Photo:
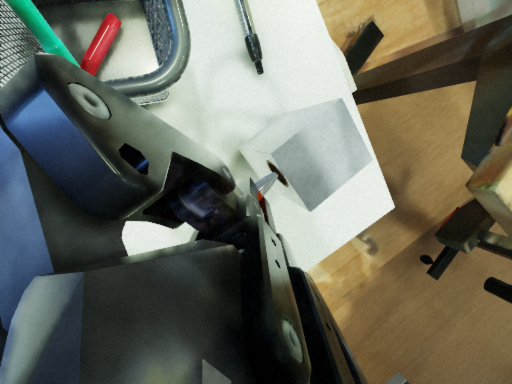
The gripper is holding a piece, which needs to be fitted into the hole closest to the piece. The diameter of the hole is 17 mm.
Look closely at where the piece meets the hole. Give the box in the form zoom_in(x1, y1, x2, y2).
zoom_in(210, 140, 310, 240)
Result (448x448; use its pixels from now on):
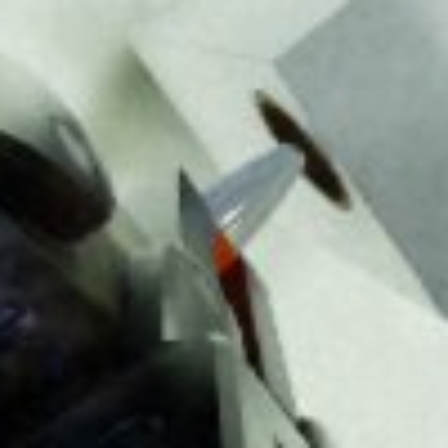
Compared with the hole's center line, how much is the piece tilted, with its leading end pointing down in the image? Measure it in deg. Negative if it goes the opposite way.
-3
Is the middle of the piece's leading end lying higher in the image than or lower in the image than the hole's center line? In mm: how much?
0.3 mm higher
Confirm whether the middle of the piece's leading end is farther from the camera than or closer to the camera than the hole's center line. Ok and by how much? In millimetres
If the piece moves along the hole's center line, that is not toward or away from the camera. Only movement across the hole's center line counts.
Can't tell exactly from this view: probably between 6.0 mm closer and 7.0 mm farther. A closer look or another angle would help.
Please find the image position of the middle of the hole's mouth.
(301, 151)
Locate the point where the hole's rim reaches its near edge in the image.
(312, 143)
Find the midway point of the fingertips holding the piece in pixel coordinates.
(151, 270)
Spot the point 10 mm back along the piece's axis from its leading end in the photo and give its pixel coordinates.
(241, 202)
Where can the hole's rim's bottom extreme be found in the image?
(341, 201)
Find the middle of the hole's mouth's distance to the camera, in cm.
14.0 cm
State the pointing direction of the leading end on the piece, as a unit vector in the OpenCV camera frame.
[0.72, -0.65, 0.25]
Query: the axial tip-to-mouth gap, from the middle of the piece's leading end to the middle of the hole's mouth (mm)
0.9
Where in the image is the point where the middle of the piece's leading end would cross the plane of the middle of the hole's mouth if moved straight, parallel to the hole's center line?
(300, 150)
